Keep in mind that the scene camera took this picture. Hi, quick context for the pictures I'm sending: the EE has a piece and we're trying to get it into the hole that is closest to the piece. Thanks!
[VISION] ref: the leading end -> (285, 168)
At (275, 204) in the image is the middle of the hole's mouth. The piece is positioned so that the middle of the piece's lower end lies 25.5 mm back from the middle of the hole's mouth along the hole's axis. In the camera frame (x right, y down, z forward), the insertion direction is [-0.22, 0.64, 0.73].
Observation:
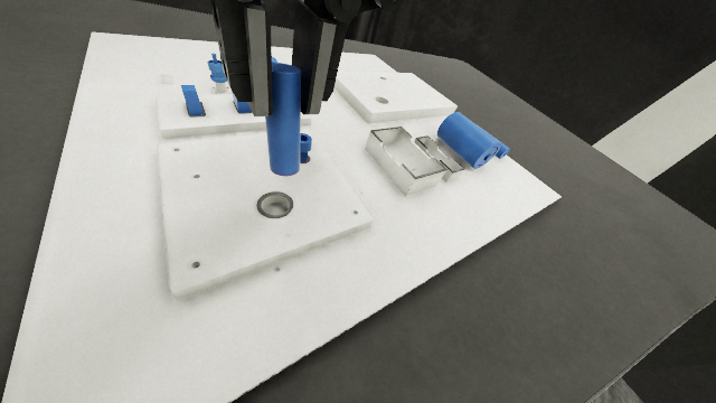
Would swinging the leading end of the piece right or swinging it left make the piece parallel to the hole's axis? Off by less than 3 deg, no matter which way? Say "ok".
ok
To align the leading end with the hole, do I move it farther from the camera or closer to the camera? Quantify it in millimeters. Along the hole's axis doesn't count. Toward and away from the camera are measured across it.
closer, 4.8 mm
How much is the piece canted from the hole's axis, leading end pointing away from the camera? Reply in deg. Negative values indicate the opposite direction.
-8
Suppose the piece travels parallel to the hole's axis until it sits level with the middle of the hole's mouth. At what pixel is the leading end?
(285, 198)
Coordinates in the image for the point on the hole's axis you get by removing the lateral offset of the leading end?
(273, 174)
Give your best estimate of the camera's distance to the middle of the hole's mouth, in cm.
14.8 cm
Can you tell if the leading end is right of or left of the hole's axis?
right
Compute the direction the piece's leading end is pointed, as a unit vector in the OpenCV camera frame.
[-0.19, 0.74, 0.64]
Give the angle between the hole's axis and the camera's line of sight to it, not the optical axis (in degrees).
39 deg
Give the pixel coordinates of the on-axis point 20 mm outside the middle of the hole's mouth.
(273, 181)
